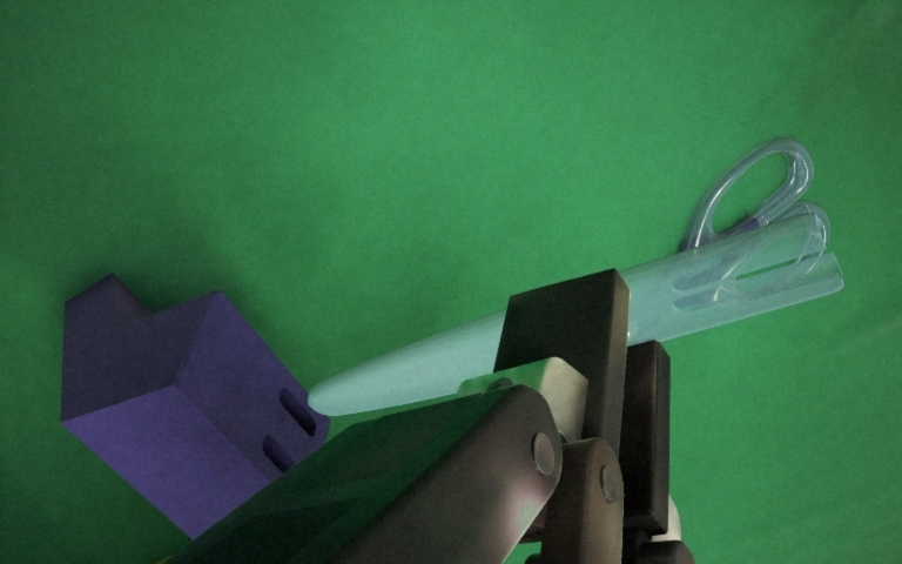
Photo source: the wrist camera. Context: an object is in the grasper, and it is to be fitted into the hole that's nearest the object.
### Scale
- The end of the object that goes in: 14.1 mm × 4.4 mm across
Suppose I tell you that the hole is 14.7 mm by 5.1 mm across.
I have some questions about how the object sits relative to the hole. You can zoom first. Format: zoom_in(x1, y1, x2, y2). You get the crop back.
zoom_in(200, 270, 490, 560)
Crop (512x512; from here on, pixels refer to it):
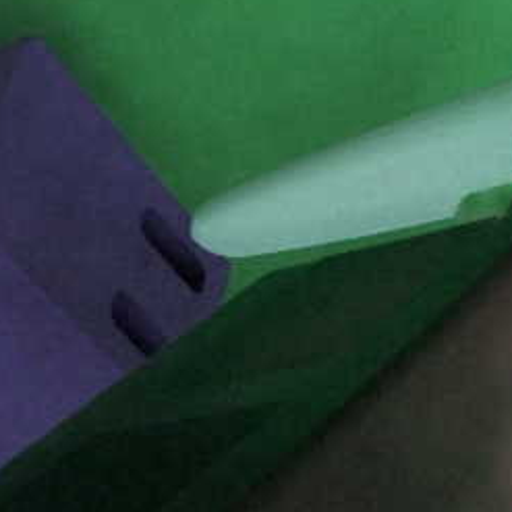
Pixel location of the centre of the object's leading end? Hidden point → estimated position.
(197, 236)
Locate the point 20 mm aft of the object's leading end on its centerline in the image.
(317, 201)
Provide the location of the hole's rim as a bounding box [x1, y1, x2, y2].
[140, 205, 205, 293]
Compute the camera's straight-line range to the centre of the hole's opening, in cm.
19.5 cm
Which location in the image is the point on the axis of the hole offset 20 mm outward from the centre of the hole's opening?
(303, 211)
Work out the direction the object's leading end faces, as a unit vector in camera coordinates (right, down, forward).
[-0.82, 0.29, 0.49]
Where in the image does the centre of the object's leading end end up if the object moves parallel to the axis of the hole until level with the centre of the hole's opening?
(172, 244)
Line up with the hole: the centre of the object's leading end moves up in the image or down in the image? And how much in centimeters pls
0.08 cm down
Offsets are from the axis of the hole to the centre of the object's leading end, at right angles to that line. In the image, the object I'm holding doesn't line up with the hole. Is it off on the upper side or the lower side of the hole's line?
upper
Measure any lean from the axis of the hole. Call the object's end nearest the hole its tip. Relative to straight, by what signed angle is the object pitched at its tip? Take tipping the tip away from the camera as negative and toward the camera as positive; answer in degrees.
-9°
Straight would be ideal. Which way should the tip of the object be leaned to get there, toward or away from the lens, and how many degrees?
Toward the lens, 9°
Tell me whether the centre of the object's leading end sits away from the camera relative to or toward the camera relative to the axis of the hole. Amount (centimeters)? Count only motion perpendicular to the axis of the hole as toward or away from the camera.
0.01 cm away
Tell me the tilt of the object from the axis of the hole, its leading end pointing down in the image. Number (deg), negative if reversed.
0
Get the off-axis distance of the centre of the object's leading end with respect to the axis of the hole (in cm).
0.08
